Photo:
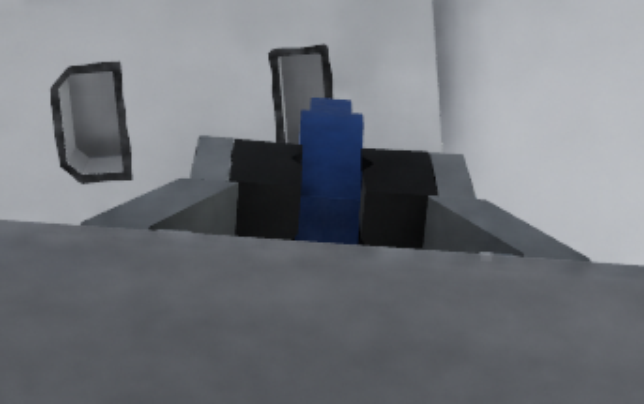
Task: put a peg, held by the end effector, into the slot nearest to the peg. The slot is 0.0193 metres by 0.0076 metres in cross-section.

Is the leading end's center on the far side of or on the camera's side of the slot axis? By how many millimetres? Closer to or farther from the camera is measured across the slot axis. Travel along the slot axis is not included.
camera's side, 1 mm
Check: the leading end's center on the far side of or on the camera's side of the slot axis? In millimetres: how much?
camera's side, 1 mm
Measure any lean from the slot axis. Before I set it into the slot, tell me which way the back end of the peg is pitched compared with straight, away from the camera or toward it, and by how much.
Away from the camera by 3.5°
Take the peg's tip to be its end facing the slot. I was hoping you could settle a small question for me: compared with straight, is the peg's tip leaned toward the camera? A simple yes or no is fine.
Yes
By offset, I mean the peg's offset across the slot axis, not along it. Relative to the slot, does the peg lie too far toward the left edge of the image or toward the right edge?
It lies too far toward the right edge.
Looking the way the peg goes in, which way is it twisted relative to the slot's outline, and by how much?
Clockwise, 8.3°
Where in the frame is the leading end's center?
[327, 154]
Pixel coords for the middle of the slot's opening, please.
[303, 109]
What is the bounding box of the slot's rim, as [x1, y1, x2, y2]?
[277, 53, 329, 163]
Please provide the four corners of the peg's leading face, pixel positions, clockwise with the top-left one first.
[310, 97], [351, 99], [342, 210], [302, 207]
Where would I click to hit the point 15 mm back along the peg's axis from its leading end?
[327, 196]
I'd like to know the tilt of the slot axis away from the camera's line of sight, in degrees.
18.0°
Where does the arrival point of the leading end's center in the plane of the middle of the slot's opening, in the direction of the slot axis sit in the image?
[325, 102]
